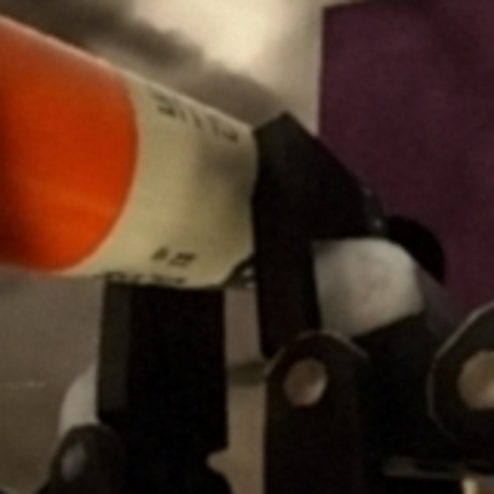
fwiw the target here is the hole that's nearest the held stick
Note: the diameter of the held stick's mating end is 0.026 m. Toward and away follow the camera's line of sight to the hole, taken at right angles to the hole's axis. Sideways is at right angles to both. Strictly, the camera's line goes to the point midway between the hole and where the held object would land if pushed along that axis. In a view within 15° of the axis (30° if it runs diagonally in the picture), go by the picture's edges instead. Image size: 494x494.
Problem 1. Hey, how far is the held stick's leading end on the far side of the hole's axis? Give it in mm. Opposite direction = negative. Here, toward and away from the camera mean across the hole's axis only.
5.0
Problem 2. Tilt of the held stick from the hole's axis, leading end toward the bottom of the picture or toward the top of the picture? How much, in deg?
Up, 5.4°
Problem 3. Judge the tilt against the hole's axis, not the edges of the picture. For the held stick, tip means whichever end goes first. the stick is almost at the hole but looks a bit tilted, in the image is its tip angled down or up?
its tip is angled up.
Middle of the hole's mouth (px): [388, 272]
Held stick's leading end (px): [330, 233]
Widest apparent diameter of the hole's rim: 117 px
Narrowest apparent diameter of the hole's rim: 108 px
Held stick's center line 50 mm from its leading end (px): [173, 194]
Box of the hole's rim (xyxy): [335, 215, 444, 330]
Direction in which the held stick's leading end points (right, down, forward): [0.44, 0.13, 0.89]
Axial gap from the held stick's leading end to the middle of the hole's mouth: 24.9 mm
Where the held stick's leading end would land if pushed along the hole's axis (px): [374, 255]
